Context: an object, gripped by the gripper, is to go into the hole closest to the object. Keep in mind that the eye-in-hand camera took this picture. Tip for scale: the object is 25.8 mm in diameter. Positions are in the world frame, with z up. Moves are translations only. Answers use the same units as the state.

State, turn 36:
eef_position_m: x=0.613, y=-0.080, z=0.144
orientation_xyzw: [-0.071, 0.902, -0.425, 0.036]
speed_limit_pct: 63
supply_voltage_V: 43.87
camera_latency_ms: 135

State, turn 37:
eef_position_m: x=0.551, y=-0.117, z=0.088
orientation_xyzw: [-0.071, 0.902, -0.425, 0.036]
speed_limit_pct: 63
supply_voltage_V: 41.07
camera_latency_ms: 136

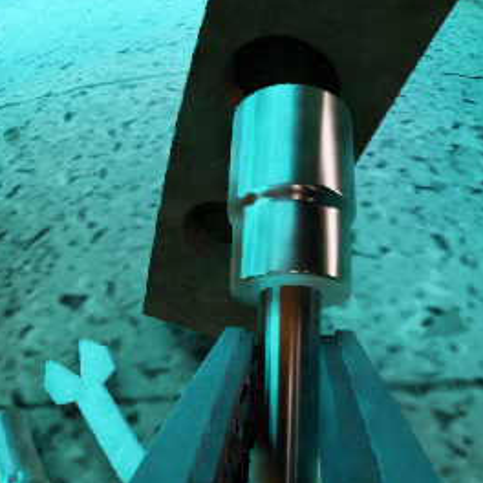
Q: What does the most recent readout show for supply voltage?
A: 41.07 V
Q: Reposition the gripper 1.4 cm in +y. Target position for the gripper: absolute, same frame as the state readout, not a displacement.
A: x=0.551, y=-0.103, z=0.088
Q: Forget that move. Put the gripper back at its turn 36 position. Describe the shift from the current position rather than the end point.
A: x=0.062, y=0.037, z=0.056
